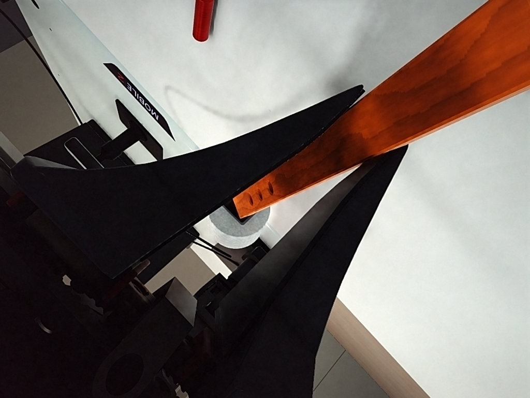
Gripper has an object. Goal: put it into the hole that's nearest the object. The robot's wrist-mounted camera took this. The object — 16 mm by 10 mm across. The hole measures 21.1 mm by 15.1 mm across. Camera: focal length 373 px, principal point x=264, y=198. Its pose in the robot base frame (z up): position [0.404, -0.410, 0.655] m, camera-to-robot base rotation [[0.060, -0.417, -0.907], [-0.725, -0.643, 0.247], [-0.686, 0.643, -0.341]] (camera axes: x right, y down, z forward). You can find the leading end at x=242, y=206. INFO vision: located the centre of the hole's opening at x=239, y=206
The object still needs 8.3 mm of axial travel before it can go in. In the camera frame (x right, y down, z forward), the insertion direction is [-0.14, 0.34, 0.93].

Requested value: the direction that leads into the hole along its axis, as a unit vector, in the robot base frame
[-0.99, 0.11, 0.00]
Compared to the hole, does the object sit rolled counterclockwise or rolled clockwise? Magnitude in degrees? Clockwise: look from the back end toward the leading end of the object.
23° clockwise
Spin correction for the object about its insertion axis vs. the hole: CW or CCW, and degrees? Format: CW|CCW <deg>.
CCW 23
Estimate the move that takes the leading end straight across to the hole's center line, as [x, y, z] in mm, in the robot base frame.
[0.3, 2.9, -0.5]
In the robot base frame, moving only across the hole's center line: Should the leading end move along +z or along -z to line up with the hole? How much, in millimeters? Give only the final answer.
0.5 mm -z
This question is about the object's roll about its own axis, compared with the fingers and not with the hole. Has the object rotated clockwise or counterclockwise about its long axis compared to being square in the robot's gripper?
Clockwise
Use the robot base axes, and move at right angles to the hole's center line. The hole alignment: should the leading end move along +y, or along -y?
+y
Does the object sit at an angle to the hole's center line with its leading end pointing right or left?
Left
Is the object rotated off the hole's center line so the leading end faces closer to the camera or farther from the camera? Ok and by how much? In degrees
9° farther
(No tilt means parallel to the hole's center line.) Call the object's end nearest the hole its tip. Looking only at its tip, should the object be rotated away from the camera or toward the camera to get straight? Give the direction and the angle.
Toward the camera, 9°
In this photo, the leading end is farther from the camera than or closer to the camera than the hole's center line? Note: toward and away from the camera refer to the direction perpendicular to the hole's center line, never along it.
Closer
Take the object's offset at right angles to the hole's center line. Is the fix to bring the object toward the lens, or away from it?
Away from the lens, 2.0 mm.
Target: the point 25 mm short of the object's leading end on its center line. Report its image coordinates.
x=250, y=201
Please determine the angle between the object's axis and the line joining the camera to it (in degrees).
15
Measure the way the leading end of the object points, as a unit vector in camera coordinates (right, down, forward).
[-0.28, 0.15, 0.95]
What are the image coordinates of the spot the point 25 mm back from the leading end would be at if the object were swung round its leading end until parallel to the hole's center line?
x=245, y=193
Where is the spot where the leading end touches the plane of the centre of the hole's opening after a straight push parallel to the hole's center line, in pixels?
x=241, y=209
